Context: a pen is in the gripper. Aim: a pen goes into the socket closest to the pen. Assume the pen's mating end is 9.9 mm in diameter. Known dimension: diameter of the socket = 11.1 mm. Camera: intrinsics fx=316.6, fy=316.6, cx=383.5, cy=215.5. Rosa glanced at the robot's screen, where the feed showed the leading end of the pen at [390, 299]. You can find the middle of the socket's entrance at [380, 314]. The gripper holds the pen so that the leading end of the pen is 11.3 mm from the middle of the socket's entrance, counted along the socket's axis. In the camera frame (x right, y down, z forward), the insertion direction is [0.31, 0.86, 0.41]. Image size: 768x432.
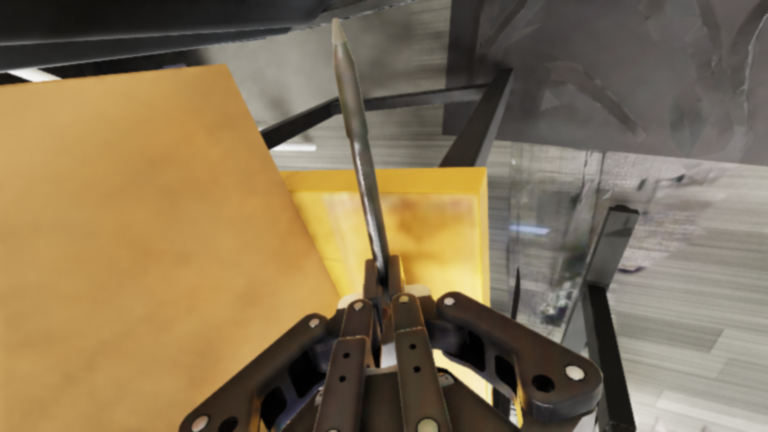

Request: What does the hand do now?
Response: Swing the pen's tail end 9° to the left and 4° nearer to the camera, pivoting on its leading end. Move the pen 8.3 mm to the left and 4.9 mm further from the camera. Then push it straight in.
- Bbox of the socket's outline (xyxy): [372, 307, 389, 321]
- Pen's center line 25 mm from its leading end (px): [382, 261]
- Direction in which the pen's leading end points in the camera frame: [0.17, 0.93, 0.33]
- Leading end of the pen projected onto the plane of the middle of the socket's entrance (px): [395, 314]
